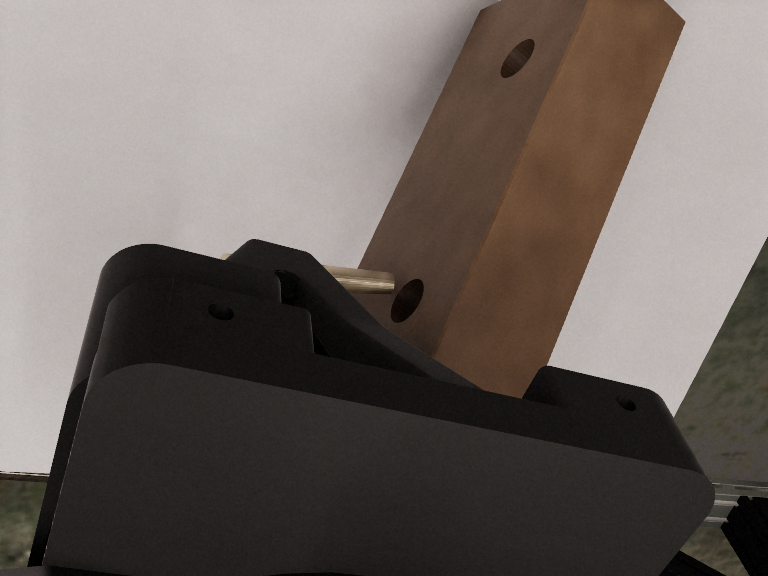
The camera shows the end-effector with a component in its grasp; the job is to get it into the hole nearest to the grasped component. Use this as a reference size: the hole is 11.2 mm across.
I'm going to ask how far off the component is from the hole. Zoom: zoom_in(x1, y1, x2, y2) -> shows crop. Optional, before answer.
zoom_in(320, 210, 470, 360)
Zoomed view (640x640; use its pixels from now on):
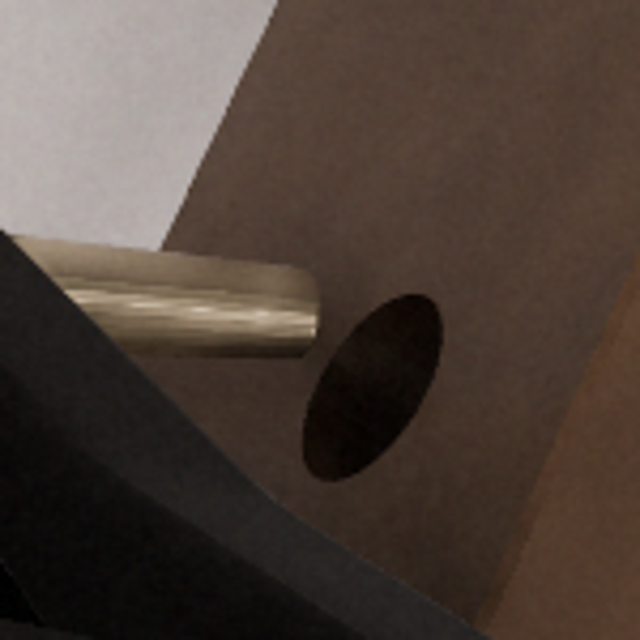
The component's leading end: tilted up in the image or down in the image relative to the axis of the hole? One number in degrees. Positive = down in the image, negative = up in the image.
-24
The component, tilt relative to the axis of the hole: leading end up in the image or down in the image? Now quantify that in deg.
up, 24 degrees
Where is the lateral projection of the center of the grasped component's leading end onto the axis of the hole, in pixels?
(343, 369)
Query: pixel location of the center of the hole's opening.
(371, 387)
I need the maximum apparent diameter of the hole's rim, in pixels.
211 px
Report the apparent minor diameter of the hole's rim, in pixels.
100 px
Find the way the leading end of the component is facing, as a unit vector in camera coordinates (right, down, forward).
[0.88, 0.06, 0.48]
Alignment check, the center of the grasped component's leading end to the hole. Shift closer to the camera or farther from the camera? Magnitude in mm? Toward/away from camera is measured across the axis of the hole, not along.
closer, 7.6 mm
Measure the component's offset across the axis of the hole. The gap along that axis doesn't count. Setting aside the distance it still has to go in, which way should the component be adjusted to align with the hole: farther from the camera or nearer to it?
Nearer
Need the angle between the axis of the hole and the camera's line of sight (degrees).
62 degrees
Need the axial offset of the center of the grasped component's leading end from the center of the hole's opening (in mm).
2.0 mm
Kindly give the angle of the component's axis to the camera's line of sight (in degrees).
61 degrees
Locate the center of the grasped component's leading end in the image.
(300, 314)
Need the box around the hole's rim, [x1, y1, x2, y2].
[301, 293, 442, 481]
